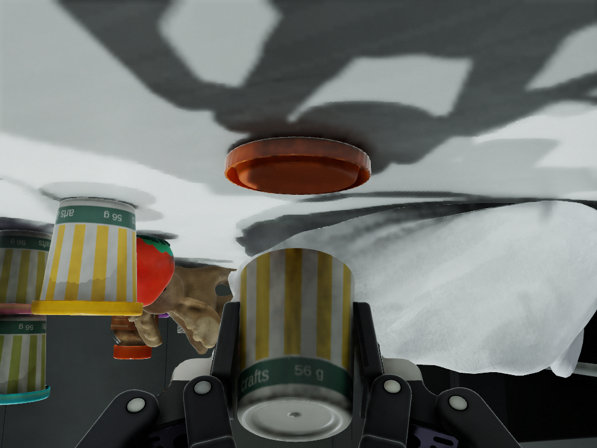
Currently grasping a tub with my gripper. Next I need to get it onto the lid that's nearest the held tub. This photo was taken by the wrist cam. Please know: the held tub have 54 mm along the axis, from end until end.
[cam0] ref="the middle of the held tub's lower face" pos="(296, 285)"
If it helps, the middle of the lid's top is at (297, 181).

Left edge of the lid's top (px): (238, 180)
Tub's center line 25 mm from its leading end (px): (295, 341)
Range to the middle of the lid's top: 17.7 cm
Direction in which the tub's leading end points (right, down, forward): [0.01, -0.72, 0.69]
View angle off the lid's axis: 75°
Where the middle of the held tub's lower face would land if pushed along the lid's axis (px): (297, 199)
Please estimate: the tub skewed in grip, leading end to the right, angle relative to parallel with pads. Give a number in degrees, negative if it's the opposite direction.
1
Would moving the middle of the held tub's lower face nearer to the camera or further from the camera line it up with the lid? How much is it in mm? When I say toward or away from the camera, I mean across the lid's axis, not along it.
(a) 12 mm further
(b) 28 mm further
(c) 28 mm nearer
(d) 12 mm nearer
c
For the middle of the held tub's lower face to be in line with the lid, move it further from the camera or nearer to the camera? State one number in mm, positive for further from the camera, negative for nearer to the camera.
-28
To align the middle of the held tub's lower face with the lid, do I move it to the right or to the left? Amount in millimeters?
0 mm
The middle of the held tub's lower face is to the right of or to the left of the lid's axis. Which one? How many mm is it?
0 mm
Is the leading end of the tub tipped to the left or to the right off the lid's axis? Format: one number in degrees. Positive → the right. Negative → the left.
0
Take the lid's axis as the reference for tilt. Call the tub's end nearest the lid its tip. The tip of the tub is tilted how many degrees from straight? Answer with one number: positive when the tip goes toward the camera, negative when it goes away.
-33°
